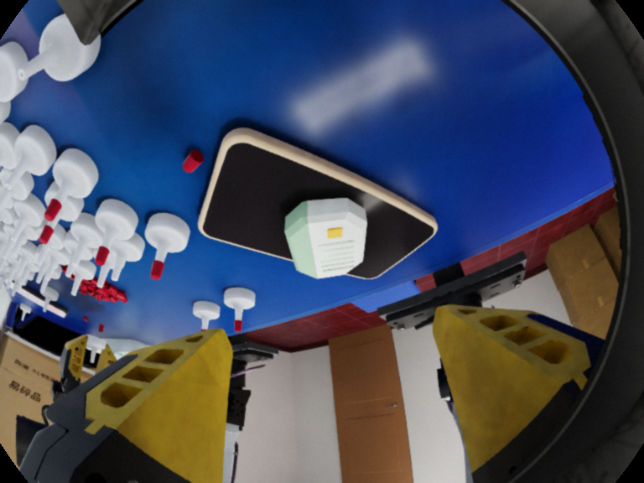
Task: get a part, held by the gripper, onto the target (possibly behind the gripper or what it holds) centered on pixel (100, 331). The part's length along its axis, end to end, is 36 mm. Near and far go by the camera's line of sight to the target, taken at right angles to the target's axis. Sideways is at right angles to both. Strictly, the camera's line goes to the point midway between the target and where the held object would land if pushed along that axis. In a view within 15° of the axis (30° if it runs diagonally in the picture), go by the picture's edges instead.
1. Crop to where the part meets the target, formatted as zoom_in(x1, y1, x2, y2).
zoom_in(40, 290, 140, 390)
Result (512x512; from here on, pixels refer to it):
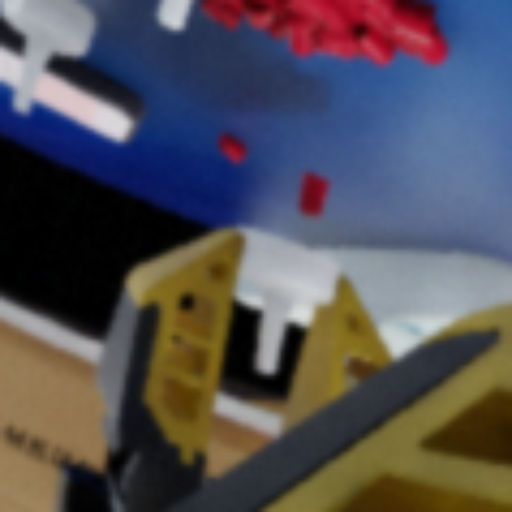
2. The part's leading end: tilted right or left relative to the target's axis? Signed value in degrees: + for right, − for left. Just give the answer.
1
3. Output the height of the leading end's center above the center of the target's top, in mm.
10.7
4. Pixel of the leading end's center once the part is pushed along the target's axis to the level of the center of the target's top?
(295, 210)
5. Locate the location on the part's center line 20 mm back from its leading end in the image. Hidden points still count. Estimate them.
(274, 316)
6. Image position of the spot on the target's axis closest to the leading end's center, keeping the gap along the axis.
(301, 251)
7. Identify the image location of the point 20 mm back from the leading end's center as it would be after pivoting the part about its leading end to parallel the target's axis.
(275, 316)
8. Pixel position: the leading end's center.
(288, 247)
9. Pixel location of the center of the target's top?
(308, 214)
